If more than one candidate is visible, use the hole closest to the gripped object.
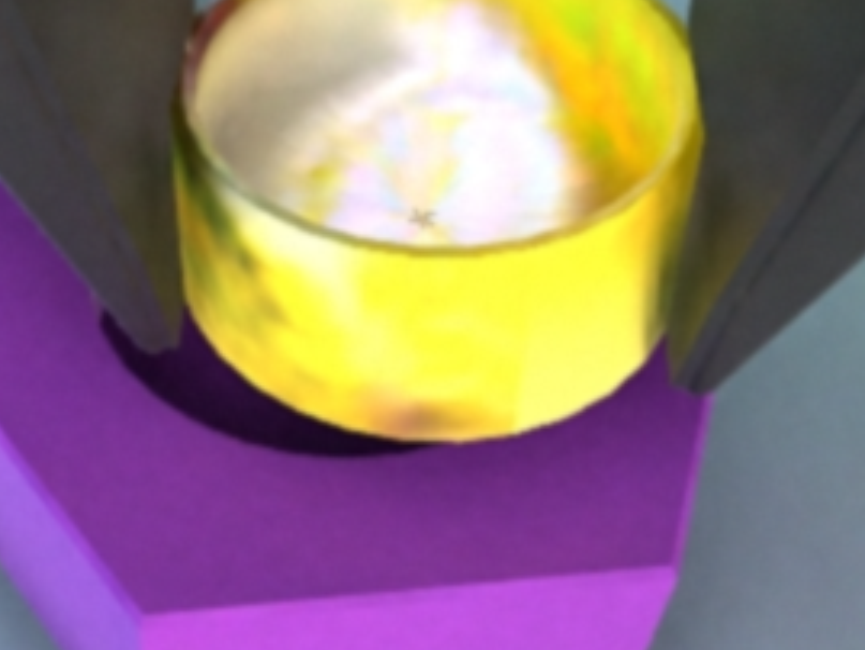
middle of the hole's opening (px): [325, 262]
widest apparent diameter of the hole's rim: 483 px
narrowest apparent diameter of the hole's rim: 340 px
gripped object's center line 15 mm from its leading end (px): [428, 100]
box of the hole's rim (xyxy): [88, 113, 569, 458]
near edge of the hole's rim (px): [296, 454]
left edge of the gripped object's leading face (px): [180, 224]
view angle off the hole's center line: 45.0°
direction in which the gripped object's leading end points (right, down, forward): [0.10, 0.71, 0.70]
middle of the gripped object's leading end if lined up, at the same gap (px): [330, 211]
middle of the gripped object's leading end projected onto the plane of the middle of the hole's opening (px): [412, 294]
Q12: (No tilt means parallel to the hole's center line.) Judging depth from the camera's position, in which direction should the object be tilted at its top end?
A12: Away from the camera's position
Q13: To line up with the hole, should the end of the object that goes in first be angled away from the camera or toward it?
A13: toward
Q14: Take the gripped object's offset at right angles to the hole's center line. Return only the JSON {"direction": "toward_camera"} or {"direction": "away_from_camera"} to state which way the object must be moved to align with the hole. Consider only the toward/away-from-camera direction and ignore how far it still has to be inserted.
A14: {"direction": "away_from_camera"}
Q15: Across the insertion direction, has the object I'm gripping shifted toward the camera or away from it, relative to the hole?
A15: It has shifted toward the camera.
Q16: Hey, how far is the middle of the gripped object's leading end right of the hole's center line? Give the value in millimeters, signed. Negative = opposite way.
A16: +7.4
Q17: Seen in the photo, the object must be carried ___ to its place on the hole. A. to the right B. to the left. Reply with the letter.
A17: B
